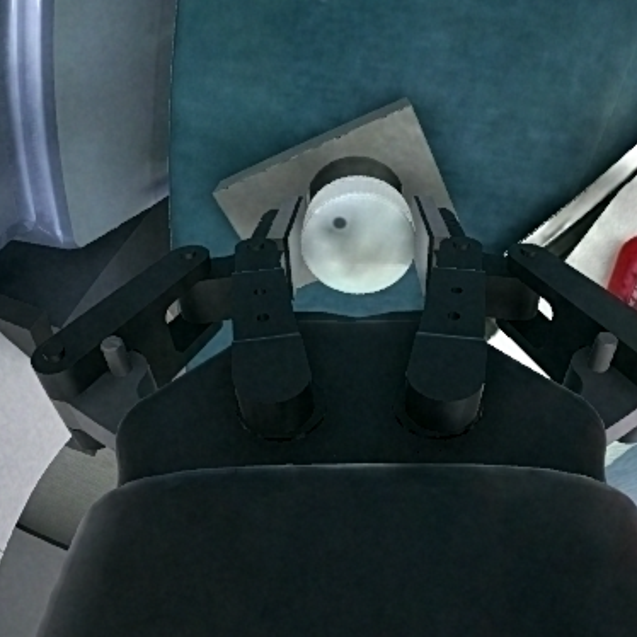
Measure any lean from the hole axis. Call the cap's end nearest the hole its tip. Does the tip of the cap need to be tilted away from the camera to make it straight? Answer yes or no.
no
